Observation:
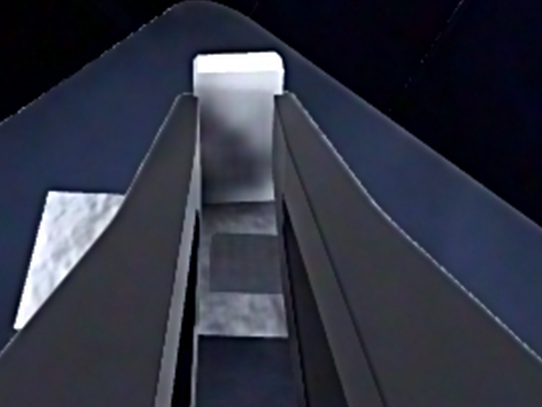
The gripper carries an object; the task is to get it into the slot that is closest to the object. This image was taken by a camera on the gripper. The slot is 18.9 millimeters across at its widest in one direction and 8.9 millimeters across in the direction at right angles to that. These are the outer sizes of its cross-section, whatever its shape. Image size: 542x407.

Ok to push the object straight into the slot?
No. Swing the object's back end 6 degrees right and 3 degrees towards the camera, pivoting on its leading end. Shift the object 6.6 mm right and 8.8 mm towards the camera. Then guide it straight in.
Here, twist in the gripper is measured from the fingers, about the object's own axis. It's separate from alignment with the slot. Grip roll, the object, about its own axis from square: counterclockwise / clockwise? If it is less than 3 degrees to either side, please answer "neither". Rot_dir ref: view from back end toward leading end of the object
neither
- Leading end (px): (238, 191)
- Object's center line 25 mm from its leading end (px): (237, 76)
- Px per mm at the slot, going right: 6.4
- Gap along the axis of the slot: 2.6 mm
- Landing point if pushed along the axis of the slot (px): (236, 200)
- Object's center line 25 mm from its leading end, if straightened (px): (252, 86)
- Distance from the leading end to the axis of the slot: 11.0 mm
